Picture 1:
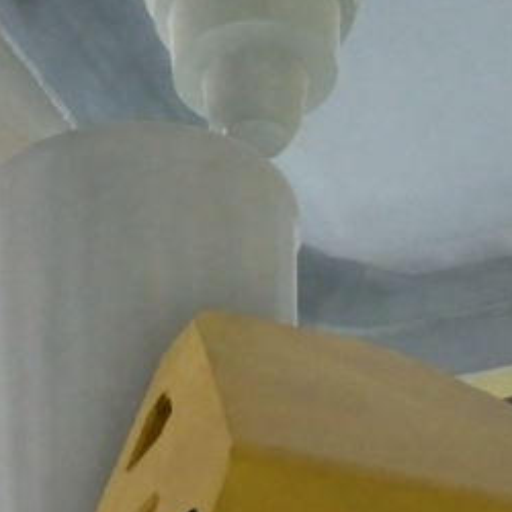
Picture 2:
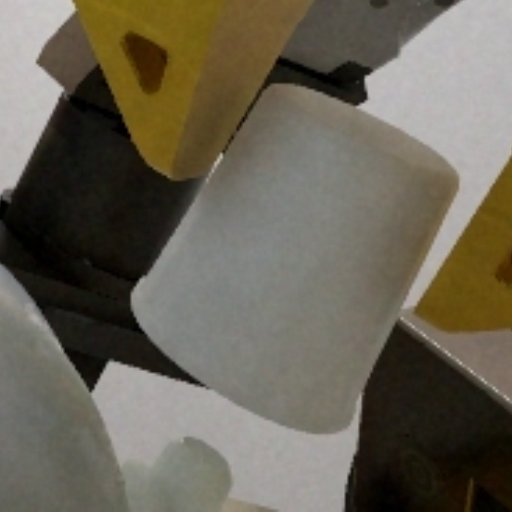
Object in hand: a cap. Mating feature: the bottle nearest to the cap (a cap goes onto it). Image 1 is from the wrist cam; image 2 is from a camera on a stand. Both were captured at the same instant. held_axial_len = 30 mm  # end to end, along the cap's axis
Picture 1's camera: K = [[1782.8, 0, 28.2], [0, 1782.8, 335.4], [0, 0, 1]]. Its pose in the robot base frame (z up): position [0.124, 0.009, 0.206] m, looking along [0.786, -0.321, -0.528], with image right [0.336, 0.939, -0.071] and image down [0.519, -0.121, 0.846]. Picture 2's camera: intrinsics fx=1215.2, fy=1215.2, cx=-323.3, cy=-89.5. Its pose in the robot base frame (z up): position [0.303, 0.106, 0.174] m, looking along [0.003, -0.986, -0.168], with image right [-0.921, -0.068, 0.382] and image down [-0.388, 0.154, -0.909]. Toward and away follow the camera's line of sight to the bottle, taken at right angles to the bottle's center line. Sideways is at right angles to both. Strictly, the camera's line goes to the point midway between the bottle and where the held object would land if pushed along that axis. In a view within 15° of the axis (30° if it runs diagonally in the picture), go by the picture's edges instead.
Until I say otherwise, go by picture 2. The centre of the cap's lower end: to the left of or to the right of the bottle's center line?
Left

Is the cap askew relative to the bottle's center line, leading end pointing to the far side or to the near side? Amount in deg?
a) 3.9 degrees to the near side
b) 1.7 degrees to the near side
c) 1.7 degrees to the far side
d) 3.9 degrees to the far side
d

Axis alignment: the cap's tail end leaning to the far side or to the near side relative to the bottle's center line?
Near side

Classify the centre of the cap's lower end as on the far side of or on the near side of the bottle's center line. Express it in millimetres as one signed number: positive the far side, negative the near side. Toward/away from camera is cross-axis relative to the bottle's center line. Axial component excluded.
8.8

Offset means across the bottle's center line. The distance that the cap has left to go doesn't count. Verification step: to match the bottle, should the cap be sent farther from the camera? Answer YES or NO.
NO
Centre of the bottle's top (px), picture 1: x=255, y=141
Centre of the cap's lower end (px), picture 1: x=131, y=222
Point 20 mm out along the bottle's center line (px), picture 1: x=253, y=365
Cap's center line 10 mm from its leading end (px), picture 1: x=135, y=337
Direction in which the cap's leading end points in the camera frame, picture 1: [0.00, -0.85, 0.53]
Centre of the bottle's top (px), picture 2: x=206, y=452
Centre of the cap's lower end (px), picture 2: x=235, y=357
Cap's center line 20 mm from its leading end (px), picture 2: x=319, y=206
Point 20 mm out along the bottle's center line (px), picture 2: x=293, y=292
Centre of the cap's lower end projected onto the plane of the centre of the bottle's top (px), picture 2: x=202, y=417
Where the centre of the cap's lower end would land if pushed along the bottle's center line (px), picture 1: x=136, y=136

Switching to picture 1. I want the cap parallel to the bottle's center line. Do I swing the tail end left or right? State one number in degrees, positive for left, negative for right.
4.0
